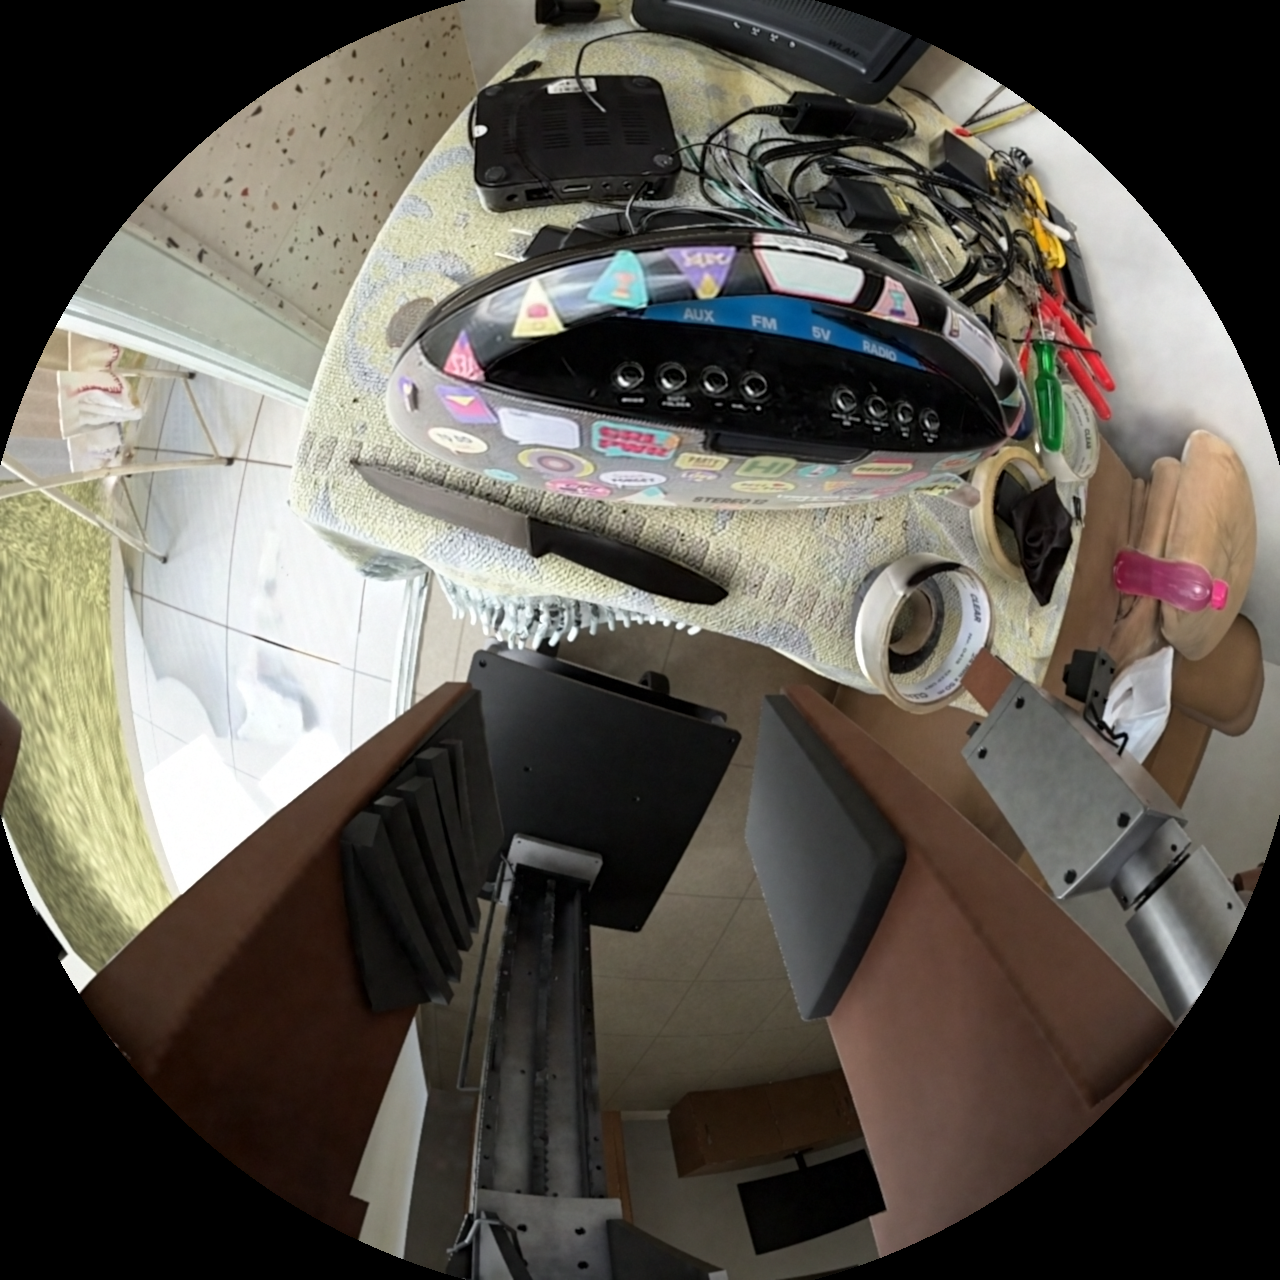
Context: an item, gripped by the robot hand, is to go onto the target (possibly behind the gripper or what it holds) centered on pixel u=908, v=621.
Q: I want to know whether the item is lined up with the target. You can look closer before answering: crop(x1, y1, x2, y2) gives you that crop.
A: crop(830, 520, 1040, 730)
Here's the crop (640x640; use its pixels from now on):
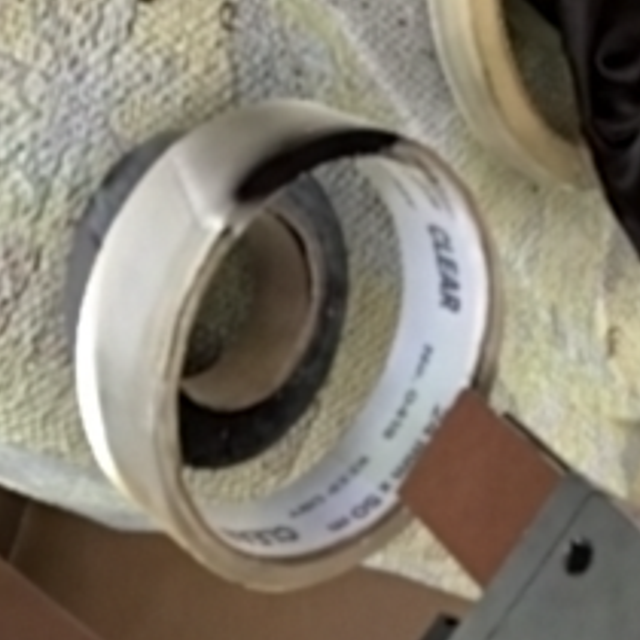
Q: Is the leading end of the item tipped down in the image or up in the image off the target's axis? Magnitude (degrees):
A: 6 degrees up
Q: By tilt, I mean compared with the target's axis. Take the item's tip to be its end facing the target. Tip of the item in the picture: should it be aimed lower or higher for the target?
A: lower
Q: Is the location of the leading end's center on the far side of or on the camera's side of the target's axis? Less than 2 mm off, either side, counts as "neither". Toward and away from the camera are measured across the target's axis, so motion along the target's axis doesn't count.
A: neither
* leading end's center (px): [264, 320]
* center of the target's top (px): [239, 308]
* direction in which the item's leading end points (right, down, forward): [-0.08, -0.33, 0.94]
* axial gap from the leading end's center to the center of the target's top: 8.2 mm
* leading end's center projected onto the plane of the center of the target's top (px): [240, 312]
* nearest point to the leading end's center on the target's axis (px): [263, 315]
